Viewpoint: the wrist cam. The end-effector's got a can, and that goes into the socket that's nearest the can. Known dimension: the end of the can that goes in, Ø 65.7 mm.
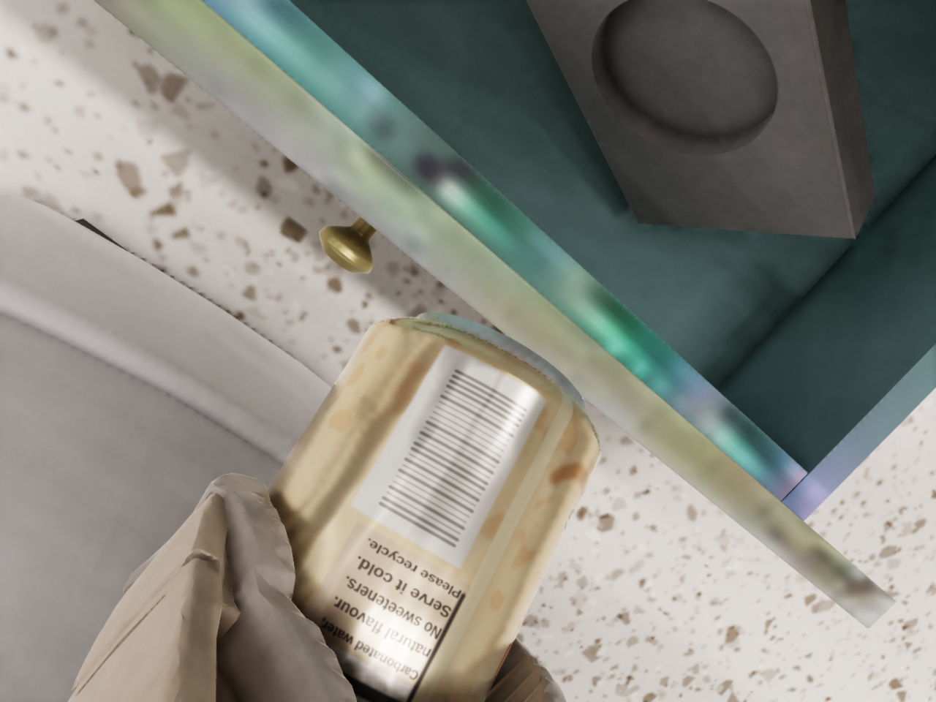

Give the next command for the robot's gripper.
Tilt the can's tail end 3.3° to the left, pivoting on its leading end. Shift the can 33.1 mm further from the camera. Then slide it straight in.
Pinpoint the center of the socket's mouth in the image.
(678, 82)
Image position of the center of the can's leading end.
(498, 365)
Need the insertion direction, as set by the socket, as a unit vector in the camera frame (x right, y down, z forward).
[0.53, -0.80, 0.27]
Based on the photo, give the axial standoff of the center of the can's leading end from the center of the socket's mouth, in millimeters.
137.3 mm
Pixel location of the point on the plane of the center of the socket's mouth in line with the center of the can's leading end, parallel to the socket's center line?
(721, 13)
